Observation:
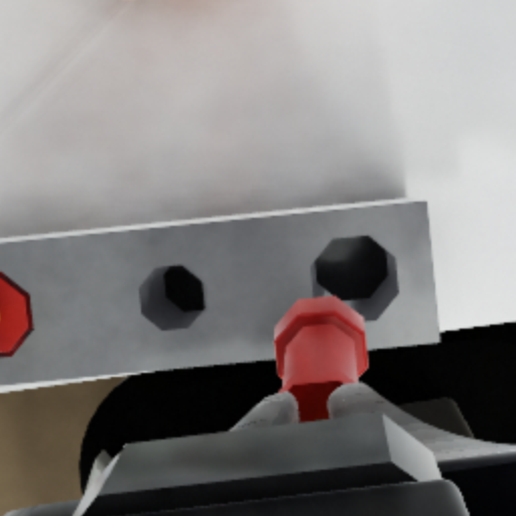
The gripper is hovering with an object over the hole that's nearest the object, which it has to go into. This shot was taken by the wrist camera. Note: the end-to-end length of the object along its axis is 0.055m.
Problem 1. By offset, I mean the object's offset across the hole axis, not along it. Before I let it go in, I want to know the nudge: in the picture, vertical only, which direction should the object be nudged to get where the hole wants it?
Up
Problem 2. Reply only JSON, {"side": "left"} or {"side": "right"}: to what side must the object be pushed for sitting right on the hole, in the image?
{"side": "right"}
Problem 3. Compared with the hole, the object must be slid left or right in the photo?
Right
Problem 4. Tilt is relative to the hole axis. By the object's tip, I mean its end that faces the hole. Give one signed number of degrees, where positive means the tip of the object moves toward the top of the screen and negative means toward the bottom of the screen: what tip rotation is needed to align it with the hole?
-13
